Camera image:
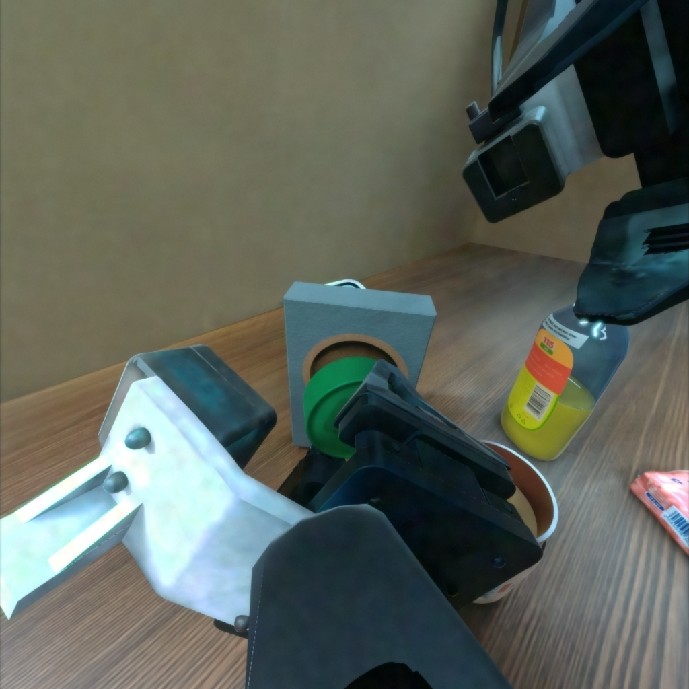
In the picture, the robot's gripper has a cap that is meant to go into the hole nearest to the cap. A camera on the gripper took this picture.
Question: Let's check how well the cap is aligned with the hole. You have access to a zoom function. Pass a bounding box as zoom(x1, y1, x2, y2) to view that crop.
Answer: zoom(280, 300, 430, 450)
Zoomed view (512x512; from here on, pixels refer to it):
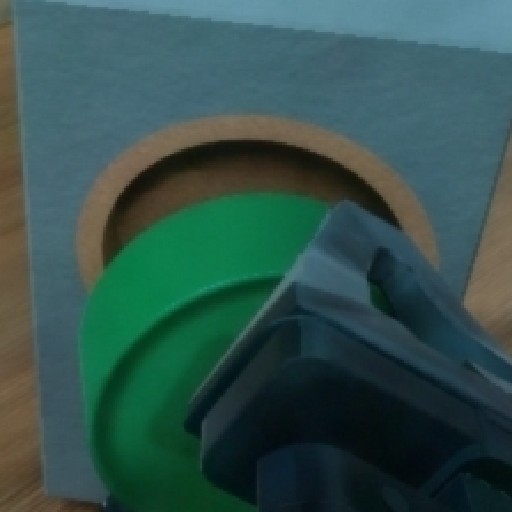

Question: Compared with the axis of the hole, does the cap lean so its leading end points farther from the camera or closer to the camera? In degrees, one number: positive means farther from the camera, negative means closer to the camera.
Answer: 6

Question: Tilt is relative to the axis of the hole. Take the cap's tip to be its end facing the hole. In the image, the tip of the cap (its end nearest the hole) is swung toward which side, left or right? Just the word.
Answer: left

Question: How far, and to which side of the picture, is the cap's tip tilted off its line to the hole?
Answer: 16° to the left

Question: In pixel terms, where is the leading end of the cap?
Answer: [244, 332]

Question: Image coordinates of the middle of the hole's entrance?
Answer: [253, 268]

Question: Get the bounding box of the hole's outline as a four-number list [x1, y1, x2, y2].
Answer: [102, 139, 409, 377]

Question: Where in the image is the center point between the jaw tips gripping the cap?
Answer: [259, 362]

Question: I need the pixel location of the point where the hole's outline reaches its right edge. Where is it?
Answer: [407, 290]

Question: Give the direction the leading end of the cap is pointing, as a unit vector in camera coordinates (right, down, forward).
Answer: [-0.17, -0.48, 0.86]

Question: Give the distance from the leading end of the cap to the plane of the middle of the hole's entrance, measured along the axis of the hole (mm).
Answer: 19.7 mm

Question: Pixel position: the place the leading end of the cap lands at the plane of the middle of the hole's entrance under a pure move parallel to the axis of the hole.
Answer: [253, 269]

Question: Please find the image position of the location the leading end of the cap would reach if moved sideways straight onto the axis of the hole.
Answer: [244, 332]
